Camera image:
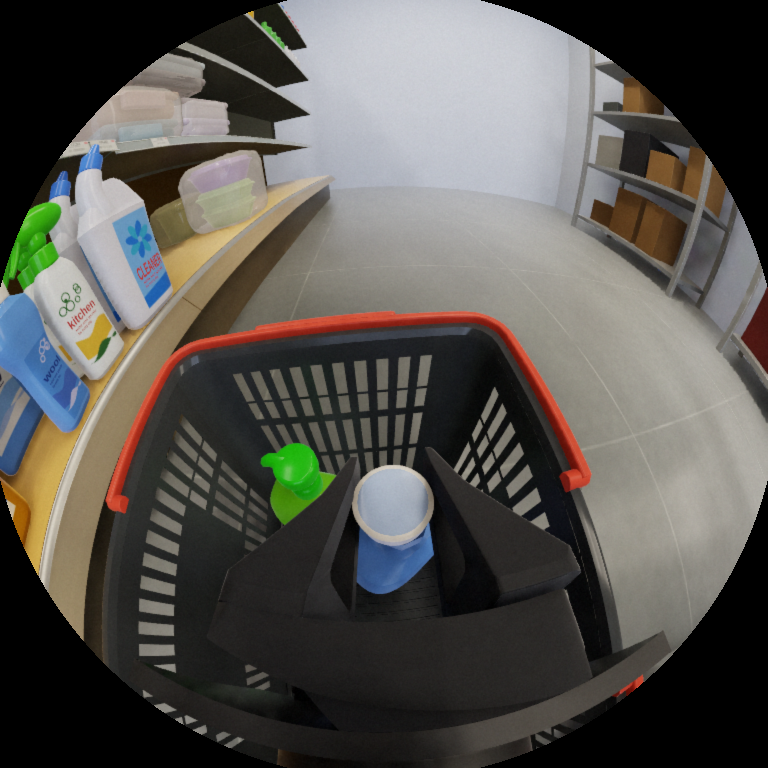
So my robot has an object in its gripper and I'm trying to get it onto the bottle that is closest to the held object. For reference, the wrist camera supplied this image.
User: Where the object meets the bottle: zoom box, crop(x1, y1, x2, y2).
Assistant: crop(310, 460, 460, 610)
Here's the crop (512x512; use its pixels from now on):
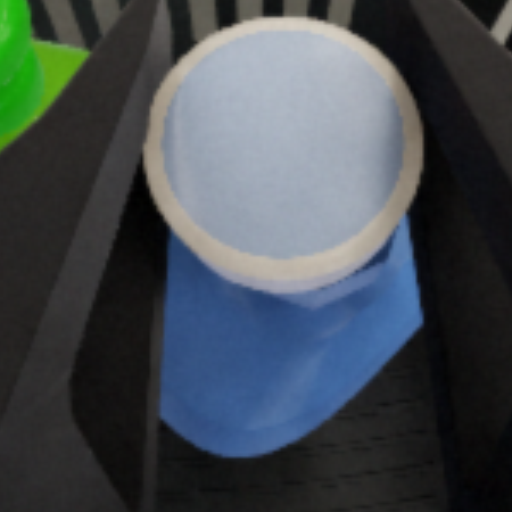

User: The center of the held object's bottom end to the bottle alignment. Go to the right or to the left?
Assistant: right

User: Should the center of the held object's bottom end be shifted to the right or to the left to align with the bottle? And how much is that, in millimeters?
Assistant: 3.6 mm right

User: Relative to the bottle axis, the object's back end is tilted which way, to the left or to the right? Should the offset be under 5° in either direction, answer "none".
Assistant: none

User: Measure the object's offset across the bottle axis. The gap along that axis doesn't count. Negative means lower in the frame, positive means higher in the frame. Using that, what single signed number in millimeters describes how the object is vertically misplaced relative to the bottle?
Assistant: +2.1 mm

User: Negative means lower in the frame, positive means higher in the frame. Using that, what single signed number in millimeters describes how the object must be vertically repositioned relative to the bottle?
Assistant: -2.1 mm

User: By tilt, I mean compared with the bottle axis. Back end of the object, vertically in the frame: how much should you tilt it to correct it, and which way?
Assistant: 5°, up

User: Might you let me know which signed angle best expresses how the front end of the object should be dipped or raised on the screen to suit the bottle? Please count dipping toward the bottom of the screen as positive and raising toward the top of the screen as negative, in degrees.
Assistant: +5°
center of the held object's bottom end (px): (285, 179)
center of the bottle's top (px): (314, 199)
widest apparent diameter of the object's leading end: 236 px
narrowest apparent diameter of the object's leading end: 222 px
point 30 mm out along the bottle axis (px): (324, 125)
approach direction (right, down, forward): [0.02, 0.68, 0.74]
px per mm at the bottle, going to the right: 7.9
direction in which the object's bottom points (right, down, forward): [0.04, 0.62, 0.79]

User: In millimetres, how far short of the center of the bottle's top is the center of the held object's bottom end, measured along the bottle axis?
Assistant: Can't tell exactly from nearly end-on: roughly 0 to 12 mm. A side view would settle it.
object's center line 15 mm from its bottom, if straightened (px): (286, 143)
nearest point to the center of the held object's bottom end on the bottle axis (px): (315, 193)
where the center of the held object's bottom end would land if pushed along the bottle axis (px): (285, 185)
